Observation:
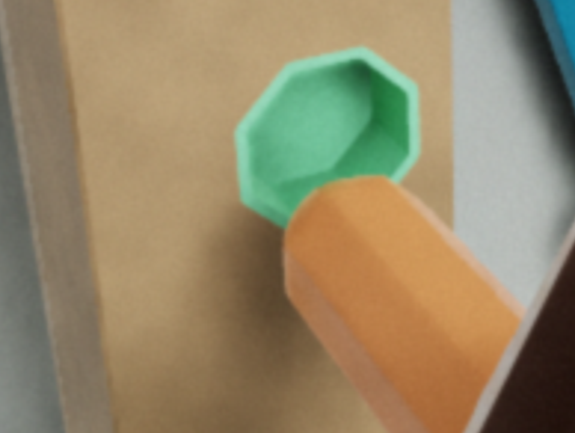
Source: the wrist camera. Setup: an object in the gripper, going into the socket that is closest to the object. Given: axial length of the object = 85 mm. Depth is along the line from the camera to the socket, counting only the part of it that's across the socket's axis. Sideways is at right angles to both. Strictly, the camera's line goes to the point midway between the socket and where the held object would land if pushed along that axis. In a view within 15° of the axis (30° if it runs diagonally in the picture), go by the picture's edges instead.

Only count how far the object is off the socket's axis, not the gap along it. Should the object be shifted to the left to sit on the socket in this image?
No

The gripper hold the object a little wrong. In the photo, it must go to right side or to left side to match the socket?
Right side

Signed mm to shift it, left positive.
-6 mm
